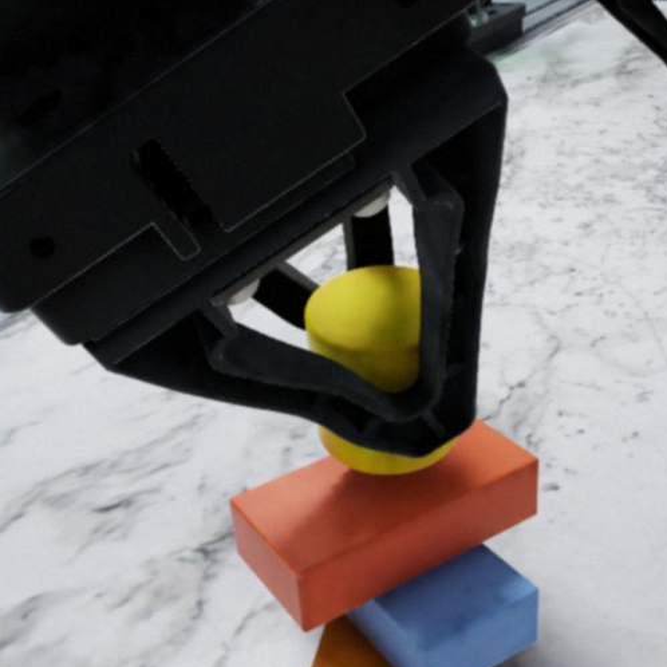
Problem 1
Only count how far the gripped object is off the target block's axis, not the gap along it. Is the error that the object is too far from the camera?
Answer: Yes
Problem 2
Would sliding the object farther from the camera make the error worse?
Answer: Yes
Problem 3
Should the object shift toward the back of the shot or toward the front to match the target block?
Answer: Toward the front
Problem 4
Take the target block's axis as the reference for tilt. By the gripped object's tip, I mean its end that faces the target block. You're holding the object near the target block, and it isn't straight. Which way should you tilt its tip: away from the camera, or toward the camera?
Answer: toward
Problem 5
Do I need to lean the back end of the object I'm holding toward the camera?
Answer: No.
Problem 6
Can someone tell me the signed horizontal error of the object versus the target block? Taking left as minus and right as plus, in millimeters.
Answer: +1.4 mm
